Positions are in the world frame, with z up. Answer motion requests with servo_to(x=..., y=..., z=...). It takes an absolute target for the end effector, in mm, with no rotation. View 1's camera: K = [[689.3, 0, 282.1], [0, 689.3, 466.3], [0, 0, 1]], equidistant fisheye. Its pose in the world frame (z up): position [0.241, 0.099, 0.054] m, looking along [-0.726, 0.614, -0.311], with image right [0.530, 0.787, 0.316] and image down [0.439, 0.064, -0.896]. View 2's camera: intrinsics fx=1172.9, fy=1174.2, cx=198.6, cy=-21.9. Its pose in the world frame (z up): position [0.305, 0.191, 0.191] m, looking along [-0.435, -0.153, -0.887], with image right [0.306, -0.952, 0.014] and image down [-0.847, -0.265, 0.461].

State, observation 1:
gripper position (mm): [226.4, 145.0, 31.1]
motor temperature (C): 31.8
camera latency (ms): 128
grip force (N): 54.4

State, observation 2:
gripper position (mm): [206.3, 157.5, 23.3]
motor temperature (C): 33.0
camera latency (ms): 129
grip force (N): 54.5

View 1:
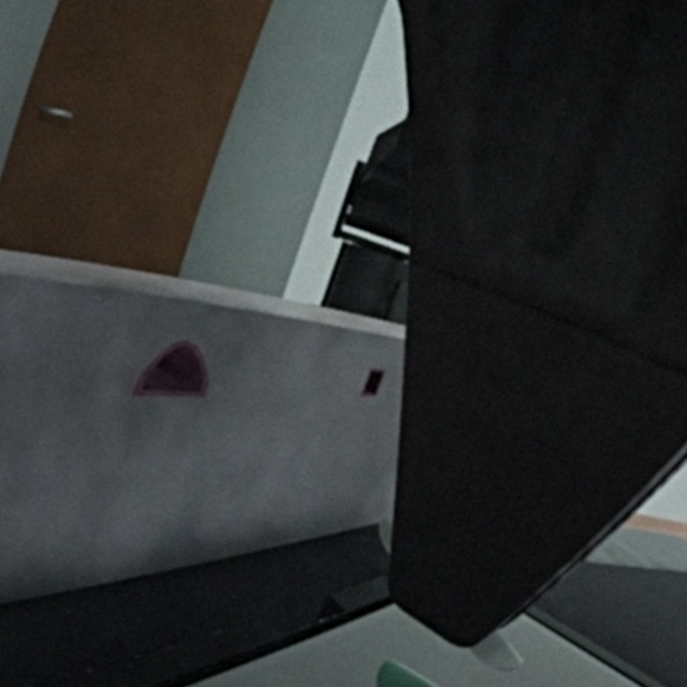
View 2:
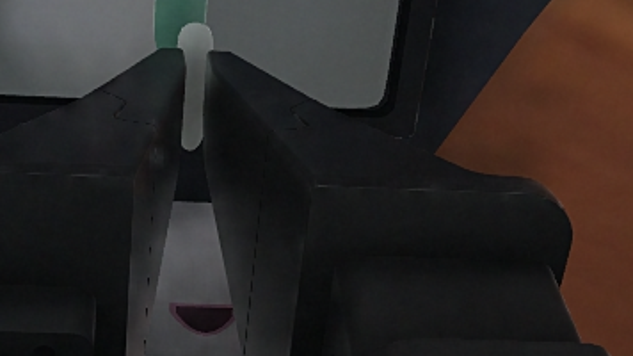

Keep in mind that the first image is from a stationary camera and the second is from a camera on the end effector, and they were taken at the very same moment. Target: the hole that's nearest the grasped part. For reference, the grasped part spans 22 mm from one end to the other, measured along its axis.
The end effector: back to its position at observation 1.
servo_to(x=226.4, y=145.0, z=31.1)

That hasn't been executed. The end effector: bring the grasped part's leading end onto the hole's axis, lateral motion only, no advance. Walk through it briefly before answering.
Now at [206.3, 157.5, 23.3]
Move by [1.1, -4.4, 5.0]
x: 206.3 + 1.1 = 207.4
y: 157.5 - 4.4 = 153.1
z: 23.3 + 5.0 = 28.3
Answer: servo_to(x=207.4, y=153.1, z=28.3)
